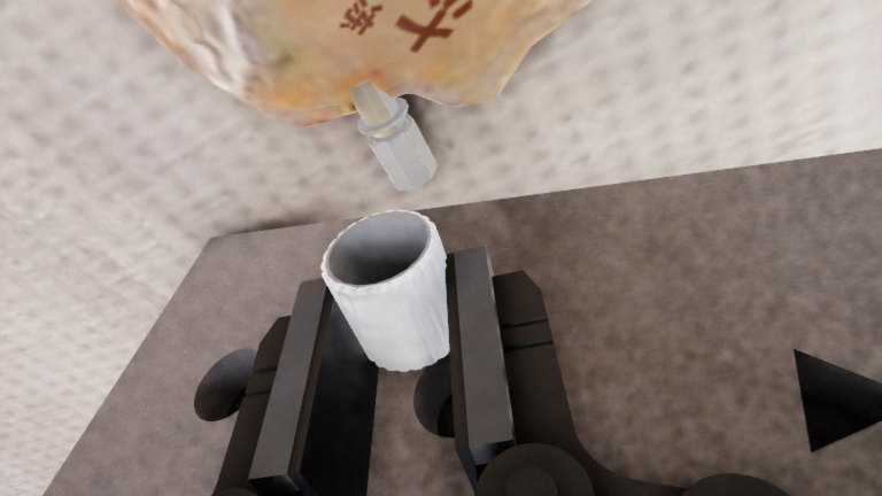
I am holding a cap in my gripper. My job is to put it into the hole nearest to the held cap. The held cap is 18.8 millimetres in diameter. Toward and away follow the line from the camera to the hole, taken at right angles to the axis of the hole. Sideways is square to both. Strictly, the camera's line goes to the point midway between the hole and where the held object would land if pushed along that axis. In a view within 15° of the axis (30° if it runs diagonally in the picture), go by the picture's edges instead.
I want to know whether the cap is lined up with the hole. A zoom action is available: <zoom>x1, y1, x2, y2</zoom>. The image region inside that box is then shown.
<zoom>270, 170, 560, 460</zoom>
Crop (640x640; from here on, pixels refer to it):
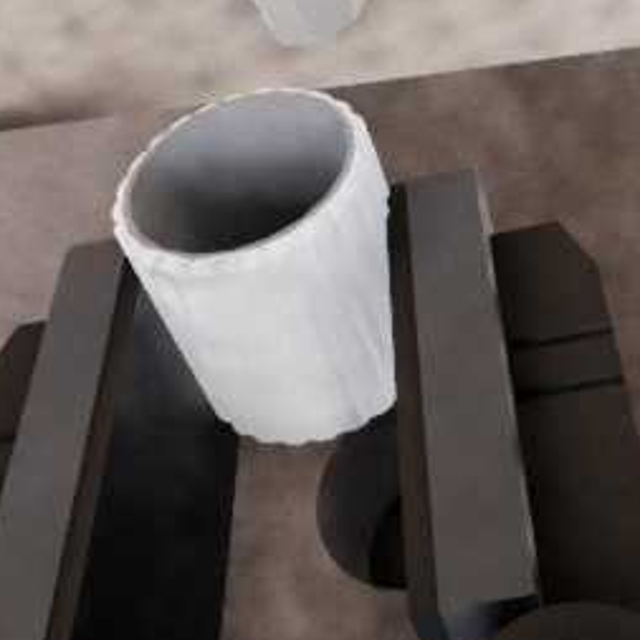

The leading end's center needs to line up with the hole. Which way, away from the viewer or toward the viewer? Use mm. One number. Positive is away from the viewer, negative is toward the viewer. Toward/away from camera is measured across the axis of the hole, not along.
-0.4

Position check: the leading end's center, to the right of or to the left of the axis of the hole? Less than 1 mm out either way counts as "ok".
ok

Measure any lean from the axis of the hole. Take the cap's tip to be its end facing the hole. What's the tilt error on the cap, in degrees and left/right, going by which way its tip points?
8° left

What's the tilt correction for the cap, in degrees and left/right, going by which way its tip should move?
8° right

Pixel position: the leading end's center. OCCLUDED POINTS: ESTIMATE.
(323, 356)

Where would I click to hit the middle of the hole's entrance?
(418, 482)

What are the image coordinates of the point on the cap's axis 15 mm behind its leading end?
(262, 224)

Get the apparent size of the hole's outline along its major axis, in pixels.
226

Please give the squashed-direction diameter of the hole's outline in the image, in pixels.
183

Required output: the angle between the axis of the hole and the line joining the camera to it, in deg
37

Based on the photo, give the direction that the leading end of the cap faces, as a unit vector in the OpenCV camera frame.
[0.26, 0.73, 0.64]

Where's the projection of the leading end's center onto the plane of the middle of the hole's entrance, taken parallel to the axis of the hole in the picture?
(414, 480)
